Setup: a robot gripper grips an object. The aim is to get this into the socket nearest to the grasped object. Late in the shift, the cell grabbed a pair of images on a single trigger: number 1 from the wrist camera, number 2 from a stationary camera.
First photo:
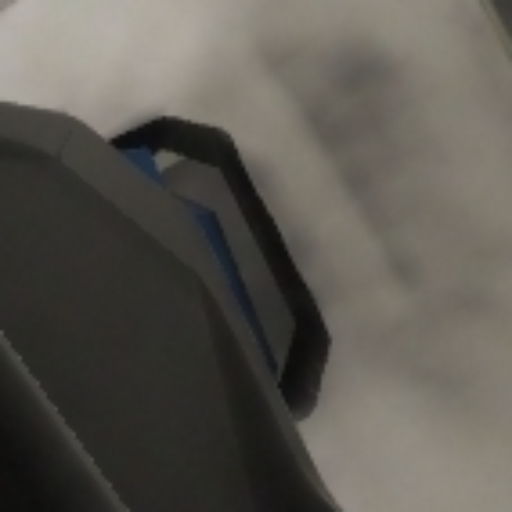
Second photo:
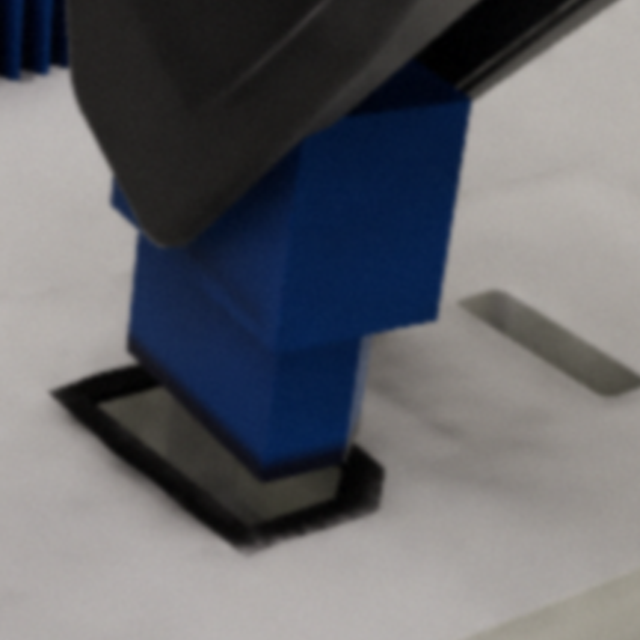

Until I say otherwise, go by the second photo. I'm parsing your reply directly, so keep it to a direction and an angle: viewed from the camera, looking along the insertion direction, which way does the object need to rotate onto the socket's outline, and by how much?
counterclockwise 5°
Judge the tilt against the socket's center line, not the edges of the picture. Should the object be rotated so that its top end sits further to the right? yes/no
no
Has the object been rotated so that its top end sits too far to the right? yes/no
yes
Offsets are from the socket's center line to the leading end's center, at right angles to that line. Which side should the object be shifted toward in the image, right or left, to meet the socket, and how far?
Left, 1.3 mm
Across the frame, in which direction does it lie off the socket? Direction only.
right
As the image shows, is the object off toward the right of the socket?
Yes
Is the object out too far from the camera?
No
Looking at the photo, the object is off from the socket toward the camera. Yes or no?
Yes
